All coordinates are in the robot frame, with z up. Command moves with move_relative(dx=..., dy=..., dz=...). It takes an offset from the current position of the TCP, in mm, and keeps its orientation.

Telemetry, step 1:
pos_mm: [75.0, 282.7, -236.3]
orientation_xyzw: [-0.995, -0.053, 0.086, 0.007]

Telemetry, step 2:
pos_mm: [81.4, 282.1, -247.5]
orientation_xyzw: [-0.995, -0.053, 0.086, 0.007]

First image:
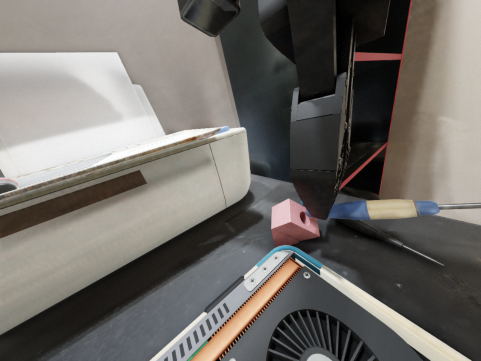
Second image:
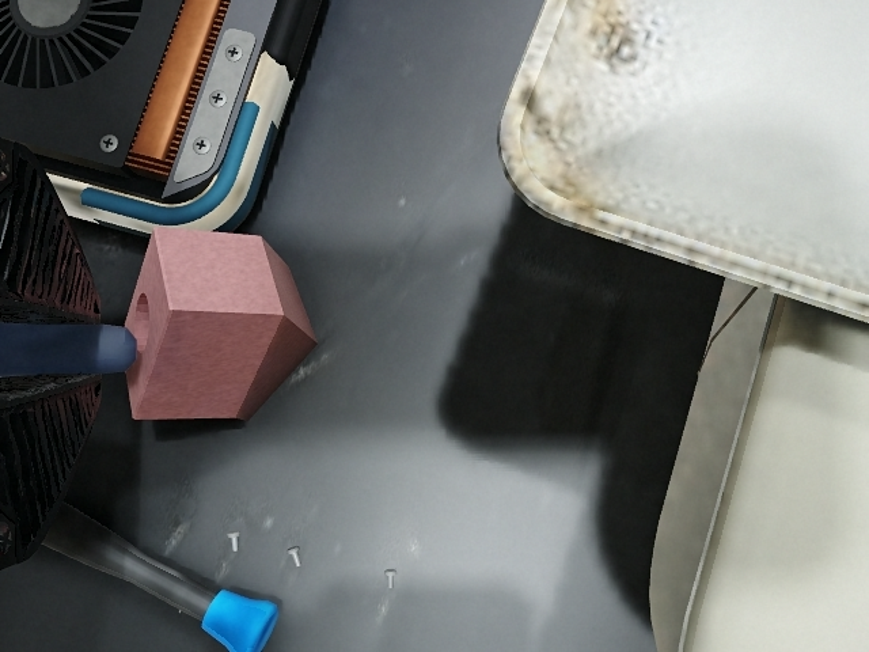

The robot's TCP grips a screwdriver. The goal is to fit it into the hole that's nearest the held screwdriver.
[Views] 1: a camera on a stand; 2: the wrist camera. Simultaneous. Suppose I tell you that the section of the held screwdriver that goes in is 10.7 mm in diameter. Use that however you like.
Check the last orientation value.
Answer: [-0.995, -0.053, 0.086, 0.007]
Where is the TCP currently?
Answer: [81.4, 282.1, -247.5]
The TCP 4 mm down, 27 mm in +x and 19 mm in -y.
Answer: move_relative(dx=27.0, dy=-19.0, dz=-4.0)
